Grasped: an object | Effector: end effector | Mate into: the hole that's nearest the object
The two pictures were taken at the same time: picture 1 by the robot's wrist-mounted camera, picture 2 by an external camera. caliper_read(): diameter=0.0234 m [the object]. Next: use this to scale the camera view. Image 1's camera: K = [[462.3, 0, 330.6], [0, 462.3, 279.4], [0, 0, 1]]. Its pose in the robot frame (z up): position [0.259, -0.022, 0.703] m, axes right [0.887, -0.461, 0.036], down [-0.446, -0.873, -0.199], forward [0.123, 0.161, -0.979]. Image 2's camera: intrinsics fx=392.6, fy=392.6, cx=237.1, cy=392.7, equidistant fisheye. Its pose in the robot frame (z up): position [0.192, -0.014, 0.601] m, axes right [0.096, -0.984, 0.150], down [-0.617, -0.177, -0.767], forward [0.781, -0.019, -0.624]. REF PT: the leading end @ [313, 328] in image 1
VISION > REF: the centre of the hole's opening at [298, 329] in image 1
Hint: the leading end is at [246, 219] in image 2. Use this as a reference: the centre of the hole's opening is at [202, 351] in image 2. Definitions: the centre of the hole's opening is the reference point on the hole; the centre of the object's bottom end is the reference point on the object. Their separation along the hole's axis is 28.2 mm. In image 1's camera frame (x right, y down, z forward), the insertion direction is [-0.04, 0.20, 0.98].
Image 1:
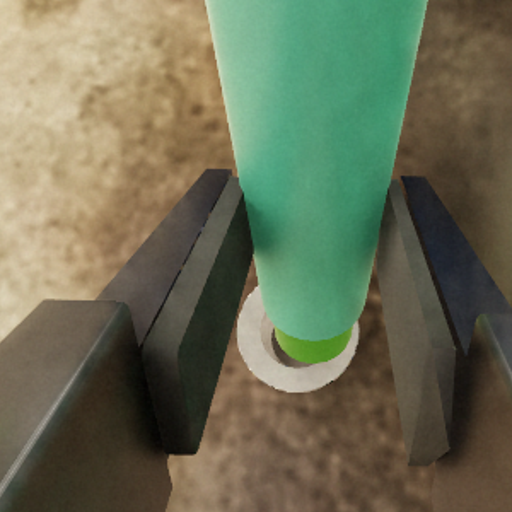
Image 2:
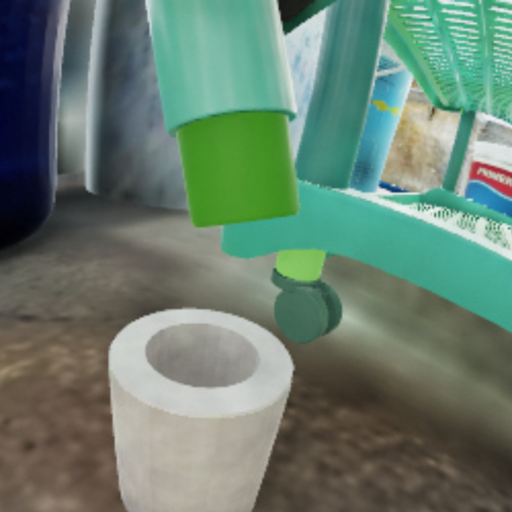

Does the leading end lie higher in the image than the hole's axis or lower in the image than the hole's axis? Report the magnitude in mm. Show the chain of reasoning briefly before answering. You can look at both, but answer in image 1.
Leading end at [313, 328], hole at [298, 329]
Gap along the axis ≈ 28.2 mm
Pushed straight in, it lands at [313, 337]
Its miss has a component of 7.4 px toward the bottom of the picture
Scale that way ≈ 3.14 px/mm
Offset = 7.4 / 3.14 = 2.4 mm
Final answer: lower, 2.4 mm
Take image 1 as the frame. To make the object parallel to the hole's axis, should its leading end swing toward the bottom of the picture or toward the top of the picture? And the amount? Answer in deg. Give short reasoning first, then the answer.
Leading end at [313, 328]
50 mm back along its center line: [314, 199]
If it were straight, that would be at [313, 297]
The difference has a component of 103.0 px toward the top of the picture
At about 6.04 px/mm, that's 103.0 / 6.04 = 17.1 mm
Its top leans asin(17.1 / 50) = 20° that way, so its leading end points toward the bottom of the picture
Final answer: up, 20 degrees
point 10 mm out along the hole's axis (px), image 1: [297, 326]
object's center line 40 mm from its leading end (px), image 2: [215, 21]
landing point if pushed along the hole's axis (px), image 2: [225, 346]
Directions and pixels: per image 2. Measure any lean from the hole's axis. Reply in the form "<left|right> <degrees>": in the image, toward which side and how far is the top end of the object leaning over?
left 17
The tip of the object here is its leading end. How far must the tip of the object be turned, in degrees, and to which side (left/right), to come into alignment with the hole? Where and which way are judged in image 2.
17 degrees, left
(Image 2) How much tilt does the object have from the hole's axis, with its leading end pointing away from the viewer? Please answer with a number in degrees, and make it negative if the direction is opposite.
-11
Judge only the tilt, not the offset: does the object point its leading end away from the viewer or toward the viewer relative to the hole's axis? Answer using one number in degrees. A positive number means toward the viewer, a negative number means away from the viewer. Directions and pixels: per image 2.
11
